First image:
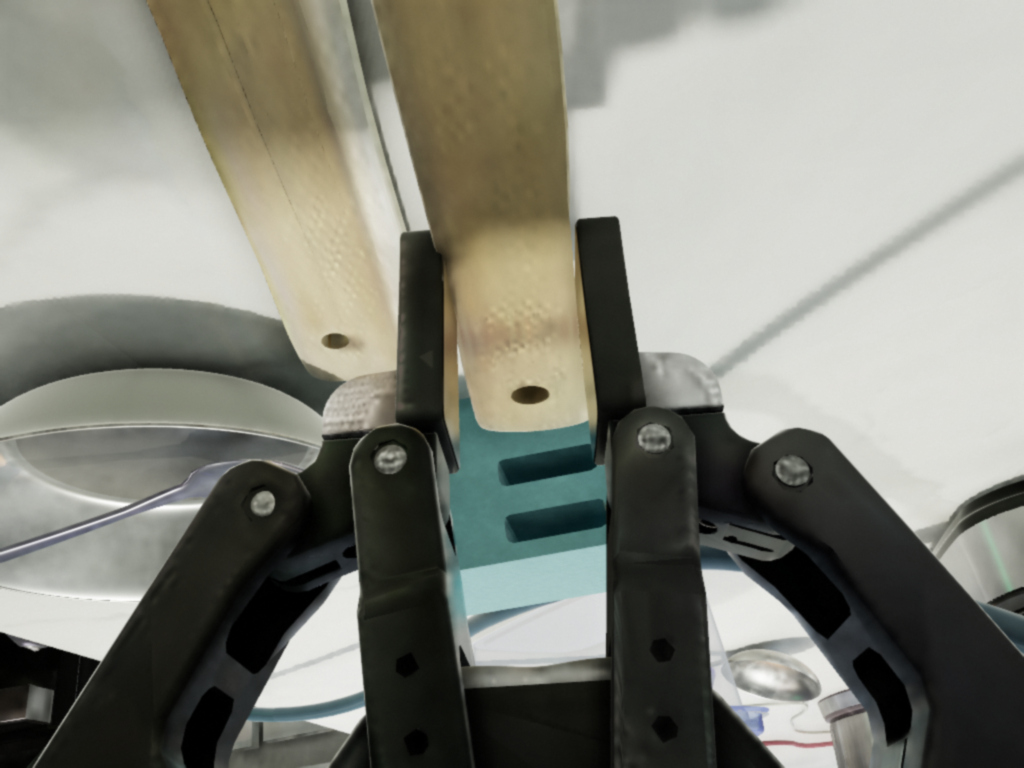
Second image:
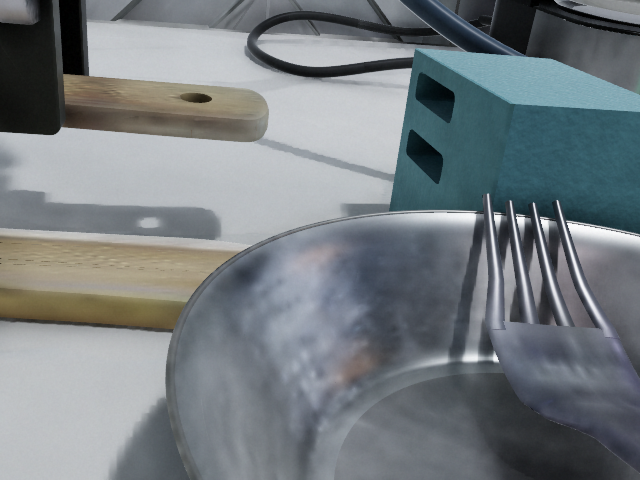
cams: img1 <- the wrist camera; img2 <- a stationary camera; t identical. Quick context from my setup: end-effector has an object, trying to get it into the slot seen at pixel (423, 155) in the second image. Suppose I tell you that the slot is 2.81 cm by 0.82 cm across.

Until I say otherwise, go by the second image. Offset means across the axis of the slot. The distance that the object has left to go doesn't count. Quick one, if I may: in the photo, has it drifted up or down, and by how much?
Up, 8.6 mm
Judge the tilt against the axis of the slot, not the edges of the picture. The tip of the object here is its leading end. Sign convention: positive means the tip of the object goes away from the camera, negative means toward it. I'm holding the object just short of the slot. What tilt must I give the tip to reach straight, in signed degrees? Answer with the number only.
5
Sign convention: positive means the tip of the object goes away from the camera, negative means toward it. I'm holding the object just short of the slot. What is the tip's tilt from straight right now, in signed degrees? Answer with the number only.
-5
